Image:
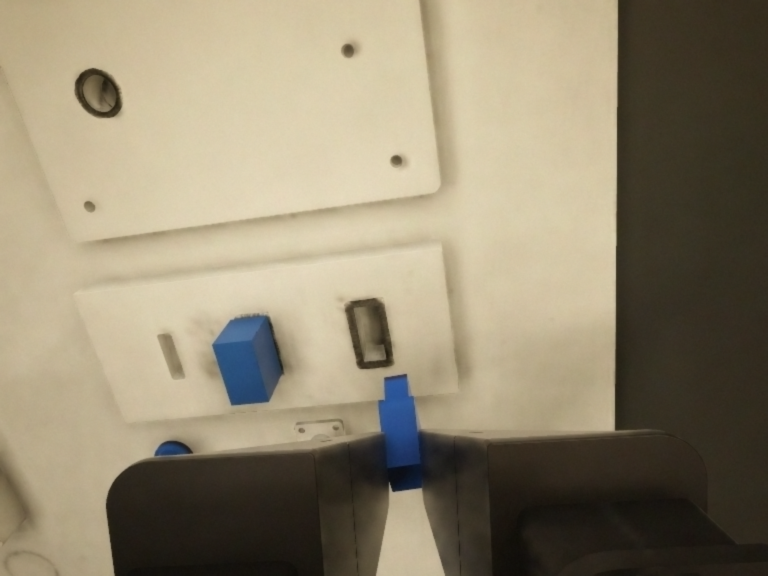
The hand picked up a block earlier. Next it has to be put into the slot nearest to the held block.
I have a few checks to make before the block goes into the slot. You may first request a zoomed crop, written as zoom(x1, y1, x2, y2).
zoom(260, 250, 500, 490)
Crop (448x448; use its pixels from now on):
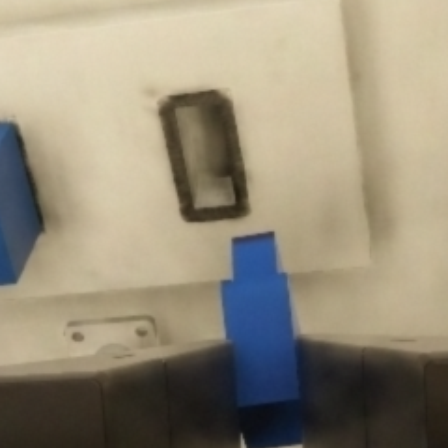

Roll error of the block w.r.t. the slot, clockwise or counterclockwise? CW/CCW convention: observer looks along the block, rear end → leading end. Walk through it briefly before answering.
Across its leading end, its midline runs from (243, 280) to (284, 273)
Matched to the slot, that would run from (243, 279) to (284, 274)
So it's rolled about 2° counterclockwise
Final answer: Counterclockwise

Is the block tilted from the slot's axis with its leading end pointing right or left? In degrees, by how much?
Left, 7°

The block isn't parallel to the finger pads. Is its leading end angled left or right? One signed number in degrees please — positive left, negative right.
0

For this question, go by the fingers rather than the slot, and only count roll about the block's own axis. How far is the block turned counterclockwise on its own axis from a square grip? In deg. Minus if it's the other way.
8

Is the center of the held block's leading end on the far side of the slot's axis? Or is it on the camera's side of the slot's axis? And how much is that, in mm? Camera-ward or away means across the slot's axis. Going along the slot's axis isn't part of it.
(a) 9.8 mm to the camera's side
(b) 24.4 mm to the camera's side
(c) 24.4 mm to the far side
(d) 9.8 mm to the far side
d

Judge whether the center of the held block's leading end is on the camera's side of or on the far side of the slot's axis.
Far side

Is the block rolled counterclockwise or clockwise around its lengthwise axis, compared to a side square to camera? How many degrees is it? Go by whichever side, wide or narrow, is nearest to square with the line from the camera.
Counterclockwise, 8°

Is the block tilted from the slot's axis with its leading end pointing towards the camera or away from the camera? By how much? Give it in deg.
Towards, 11°

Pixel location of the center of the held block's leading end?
(263, 277)

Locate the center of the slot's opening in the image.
(205, 158)

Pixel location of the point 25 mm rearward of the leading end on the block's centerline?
(272, 415)

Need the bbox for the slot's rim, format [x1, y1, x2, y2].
[172, 102, 237, 211]

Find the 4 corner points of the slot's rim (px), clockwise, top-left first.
(172, 108), (218, 102), (237, 206), (193, 211)

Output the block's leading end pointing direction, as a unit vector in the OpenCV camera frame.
[-0.02, -0.57, 0.82]

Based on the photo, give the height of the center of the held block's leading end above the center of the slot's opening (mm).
17.0 mm

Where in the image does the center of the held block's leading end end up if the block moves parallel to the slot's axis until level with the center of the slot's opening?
(268, 218)

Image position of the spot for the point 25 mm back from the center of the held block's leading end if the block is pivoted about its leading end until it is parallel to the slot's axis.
(255, 388)

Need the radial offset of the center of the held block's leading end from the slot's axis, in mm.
15.3 mm
